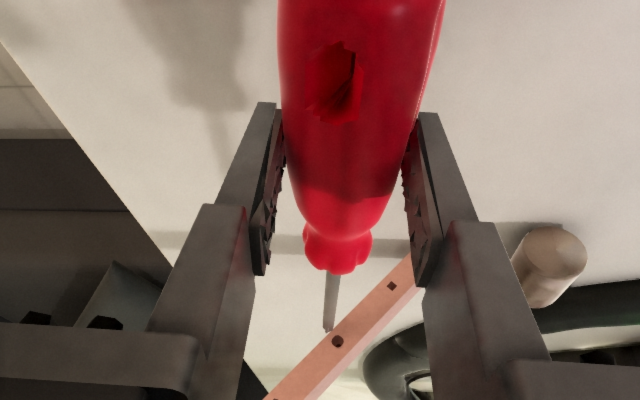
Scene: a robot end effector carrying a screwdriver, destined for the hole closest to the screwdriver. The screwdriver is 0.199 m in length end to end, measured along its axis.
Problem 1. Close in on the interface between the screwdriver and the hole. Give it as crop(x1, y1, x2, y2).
crop(290, 270, 390, 370)
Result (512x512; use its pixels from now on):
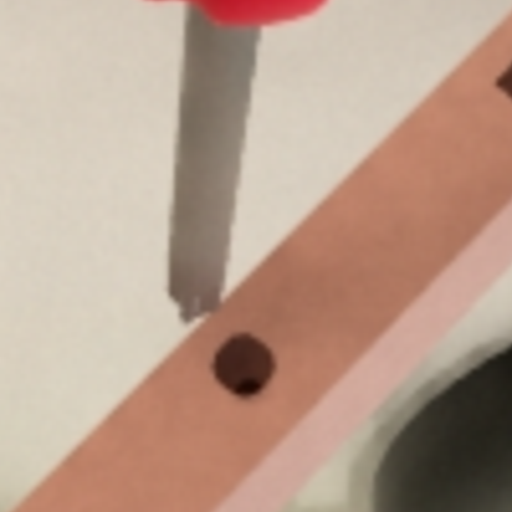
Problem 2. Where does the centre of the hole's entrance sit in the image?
(243, 365)
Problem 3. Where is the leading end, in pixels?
(191, 313)
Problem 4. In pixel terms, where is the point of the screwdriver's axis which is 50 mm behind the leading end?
(212, 130)
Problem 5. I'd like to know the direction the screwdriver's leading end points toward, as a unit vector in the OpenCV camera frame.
[-0.02, 0.56, 0.83]
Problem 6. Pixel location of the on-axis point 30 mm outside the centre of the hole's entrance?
(227, 262)
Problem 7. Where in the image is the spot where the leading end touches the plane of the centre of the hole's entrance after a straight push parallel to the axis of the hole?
(196, 334)
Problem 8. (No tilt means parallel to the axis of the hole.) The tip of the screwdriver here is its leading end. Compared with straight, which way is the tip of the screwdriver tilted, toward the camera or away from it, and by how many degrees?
Away from the camera, 3°
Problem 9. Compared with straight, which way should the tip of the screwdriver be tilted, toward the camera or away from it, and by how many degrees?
Toward the camera, 3°
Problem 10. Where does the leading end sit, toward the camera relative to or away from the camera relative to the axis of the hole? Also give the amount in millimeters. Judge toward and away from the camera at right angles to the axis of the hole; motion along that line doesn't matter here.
Away, 4.2 mm
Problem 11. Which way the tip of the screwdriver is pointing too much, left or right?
It points too much to the left.
